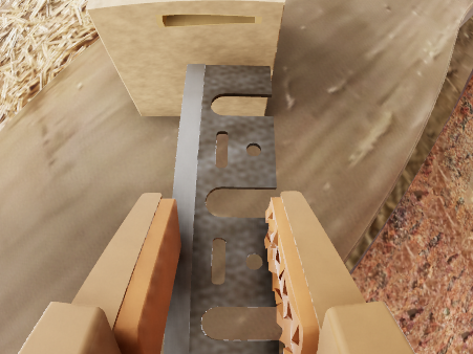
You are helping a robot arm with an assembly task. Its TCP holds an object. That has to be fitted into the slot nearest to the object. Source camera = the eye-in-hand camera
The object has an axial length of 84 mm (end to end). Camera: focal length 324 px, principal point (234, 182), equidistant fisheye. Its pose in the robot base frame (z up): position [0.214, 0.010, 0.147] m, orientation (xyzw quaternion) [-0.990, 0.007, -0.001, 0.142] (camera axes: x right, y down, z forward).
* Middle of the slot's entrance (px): (208, 19)
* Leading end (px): (228, 66)
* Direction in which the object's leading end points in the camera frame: [0.01, -0.92, 0.38]
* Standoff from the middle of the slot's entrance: 0.0100 m
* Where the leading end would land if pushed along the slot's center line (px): (229, 41)
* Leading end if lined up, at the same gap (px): (205, 45)
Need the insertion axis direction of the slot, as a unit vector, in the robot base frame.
[0.04, 1.00, 0.00]
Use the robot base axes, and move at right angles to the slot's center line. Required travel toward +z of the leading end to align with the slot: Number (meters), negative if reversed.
0.0099
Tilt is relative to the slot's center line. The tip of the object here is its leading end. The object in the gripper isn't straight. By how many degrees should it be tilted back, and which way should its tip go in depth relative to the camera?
6°, tip toward the camera
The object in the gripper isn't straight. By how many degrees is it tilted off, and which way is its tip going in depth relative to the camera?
6°, tip away from the camera
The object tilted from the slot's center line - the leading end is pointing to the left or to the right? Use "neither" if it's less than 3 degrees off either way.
neither
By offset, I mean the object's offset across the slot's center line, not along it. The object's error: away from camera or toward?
Away from the camera.
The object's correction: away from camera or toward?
Toward the camera.
